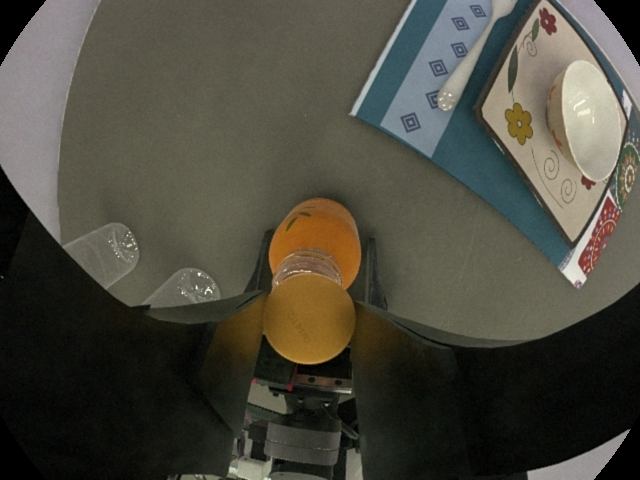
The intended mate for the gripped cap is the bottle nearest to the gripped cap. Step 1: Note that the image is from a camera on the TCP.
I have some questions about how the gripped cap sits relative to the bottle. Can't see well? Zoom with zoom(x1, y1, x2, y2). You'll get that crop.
zoom(240, 250, 390, 400)
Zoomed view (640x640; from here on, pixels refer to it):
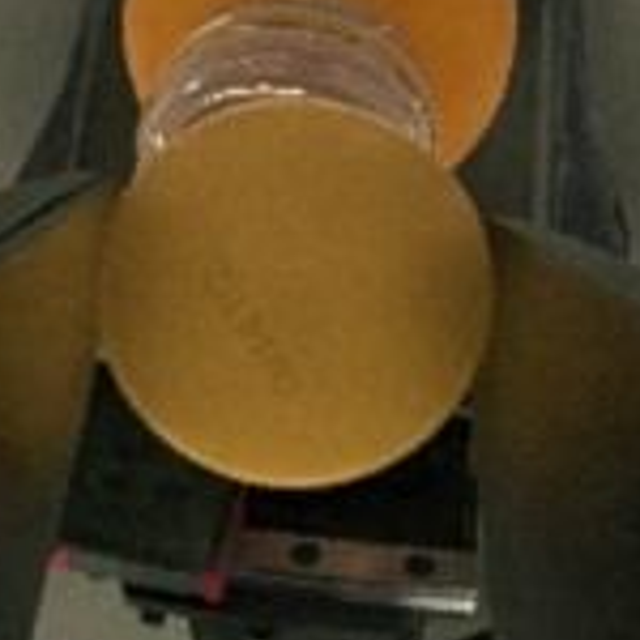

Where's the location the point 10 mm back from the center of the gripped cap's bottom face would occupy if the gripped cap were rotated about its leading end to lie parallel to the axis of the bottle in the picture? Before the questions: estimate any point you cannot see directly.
(280, 340)

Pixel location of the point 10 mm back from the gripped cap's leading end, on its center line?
(296, 300)

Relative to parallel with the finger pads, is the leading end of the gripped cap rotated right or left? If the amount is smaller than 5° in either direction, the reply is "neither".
neither

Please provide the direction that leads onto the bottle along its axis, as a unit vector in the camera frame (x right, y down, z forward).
[0.08, -0.35, 0.93]

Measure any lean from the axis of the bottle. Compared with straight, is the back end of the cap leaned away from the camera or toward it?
Toward the camera

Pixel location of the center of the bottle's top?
(274, 212)

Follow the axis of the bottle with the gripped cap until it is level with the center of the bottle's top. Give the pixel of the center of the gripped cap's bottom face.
(305, 212)

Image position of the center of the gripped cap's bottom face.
(292, 281)

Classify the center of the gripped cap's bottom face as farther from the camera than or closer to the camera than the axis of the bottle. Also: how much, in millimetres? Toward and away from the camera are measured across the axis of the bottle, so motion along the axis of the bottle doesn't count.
closer, 0.9 mm

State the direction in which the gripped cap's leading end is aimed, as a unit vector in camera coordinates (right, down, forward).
[-0.08, 0.10, 0.99]

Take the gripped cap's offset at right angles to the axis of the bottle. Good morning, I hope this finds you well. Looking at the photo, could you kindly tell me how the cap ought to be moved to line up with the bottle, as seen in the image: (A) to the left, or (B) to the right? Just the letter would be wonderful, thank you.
A

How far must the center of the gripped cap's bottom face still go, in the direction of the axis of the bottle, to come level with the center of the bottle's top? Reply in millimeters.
13.5 mm

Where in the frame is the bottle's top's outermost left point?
(133, 179)
